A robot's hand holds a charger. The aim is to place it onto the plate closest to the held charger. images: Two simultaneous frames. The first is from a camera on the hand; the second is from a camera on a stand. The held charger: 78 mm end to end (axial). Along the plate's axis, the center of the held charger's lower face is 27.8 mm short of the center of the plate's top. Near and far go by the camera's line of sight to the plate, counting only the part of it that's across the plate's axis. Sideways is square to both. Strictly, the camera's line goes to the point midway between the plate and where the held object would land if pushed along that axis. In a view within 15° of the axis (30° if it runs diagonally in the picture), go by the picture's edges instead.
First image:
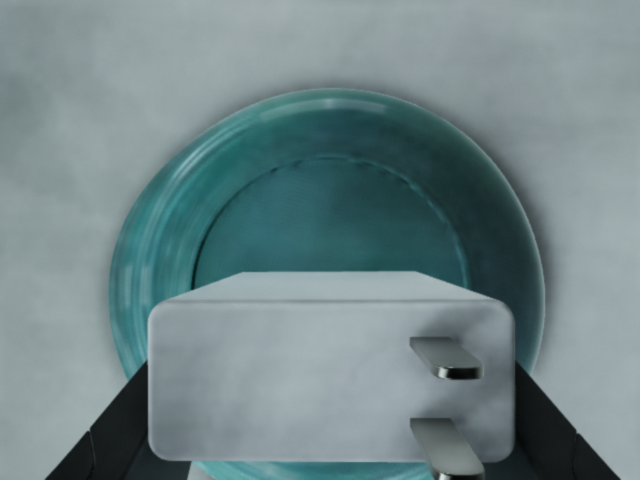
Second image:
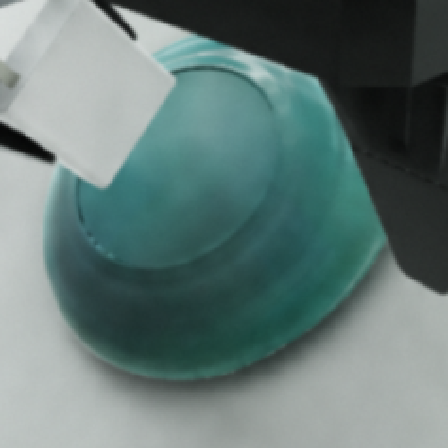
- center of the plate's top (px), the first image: [330, 291]
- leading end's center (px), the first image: [329, 313]
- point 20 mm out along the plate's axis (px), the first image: [329, 293]
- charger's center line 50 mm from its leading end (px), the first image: [329, 360]
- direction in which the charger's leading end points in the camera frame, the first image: [0.02, 0.00, 1.00]
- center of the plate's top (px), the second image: [168, 162]
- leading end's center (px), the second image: [125, 127]
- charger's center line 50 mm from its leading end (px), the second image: [49, 64]
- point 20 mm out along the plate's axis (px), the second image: [143, 140]
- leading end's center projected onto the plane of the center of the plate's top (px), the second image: [159, 158]
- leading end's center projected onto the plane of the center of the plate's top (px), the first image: [330, 308]
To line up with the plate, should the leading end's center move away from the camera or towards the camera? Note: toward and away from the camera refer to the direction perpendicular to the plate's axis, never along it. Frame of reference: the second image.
towards
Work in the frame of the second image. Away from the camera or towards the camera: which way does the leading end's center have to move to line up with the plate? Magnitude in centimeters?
towards, 0.58 cm
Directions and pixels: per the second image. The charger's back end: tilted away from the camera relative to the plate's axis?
yes
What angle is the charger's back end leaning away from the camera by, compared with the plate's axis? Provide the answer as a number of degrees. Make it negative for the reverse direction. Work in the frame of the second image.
5
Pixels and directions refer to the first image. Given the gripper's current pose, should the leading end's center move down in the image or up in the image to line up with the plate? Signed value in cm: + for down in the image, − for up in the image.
-0.60
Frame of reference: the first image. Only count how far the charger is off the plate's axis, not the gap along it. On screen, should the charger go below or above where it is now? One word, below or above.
above
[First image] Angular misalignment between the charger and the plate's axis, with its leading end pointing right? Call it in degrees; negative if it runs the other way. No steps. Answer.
-1
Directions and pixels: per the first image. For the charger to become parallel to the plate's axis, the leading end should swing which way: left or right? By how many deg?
right, 1 degree
